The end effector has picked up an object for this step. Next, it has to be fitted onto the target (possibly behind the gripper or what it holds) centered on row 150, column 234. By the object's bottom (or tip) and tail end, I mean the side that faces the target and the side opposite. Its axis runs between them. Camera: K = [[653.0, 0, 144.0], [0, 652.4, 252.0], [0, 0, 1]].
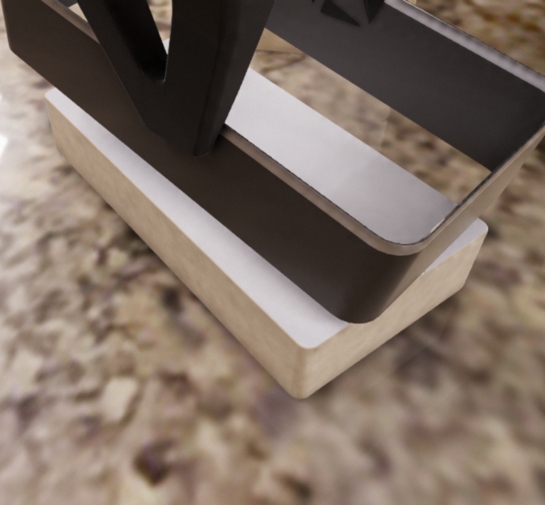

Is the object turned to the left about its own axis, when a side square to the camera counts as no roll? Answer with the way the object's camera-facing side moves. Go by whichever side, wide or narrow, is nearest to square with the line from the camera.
Yes
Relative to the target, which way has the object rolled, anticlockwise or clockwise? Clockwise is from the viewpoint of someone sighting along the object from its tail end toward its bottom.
Anticlockwise
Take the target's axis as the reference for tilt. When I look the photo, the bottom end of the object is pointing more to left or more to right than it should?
left
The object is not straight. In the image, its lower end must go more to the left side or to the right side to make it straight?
right
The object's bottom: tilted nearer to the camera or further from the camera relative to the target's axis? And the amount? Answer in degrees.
Further, 7 deg
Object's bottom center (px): [236, 106]
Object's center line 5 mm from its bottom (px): [240, 89]
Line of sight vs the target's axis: 50 deg
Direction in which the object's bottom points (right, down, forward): [-0.03, 0.56, 0.83]
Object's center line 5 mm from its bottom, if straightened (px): [237, 87]
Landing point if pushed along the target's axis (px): [235, 150]
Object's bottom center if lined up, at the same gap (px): [236, 106]
